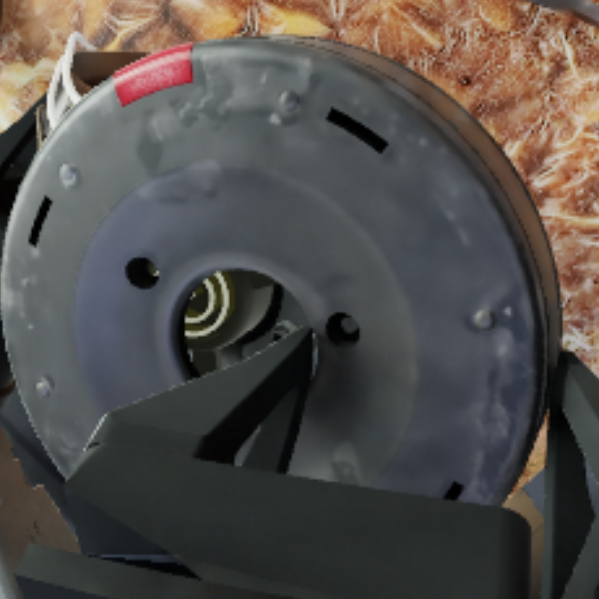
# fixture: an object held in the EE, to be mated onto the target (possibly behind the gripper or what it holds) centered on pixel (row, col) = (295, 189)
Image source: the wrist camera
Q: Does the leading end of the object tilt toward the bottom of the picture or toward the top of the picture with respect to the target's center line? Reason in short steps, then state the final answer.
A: Leading end at (276, 320)
30 mm back along its center line: (229, 355)
If it were straight, that would be at (236, 351)
The difference has a component of 4.6 px toward the bottom of the picture
At about 3.97 px/mm, that's 4.6 / 3.97 = 1.2 mm
Its tail end leans asin(1.2 / 30) = 2° that way, so its leading end points toward the top of the picture
Answer: Up

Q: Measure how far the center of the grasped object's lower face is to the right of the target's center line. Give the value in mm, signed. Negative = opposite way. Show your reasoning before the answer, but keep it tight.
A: Leading end at (276, 320), target at (189, 295)
Gap along the axis ≈ 10.2 mm
Pushed straight on, it lands at (287, 311)
Its miss has a component of 98.2 px right
Scale that way ≈ 3.19 px/mm
Offset = 98.2 / 3.19 = 30.8 mm
Answer: 30.8

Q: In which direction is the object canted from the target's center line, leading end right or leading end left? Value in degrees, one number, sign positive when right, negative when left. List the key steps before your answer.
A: Leading end at (276, 320)
30 mm back along its center line: (229, 355)
If it were straight, that would be at (236, 351)
The difference has a component of 7.4 px left
At about 3.86 px/mm, that's 7.4 / 3.86 = 1.9 mm
Its tail end leans asin(1.9 / 30) = 4° that way, so its leading end points right
Answer: 4

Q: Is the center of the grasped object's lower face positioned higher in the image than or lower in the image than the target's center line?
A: Lower
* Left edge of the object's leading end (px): (52, 301)
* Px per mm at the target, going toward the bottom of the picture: 3.3
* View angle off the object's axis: 28°
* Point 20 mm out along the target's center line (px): (159, 311)
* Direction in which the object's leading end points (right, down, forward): [0.33, -0.34, 0.88]
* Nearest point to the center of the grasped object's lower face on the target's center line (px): (174, 303)
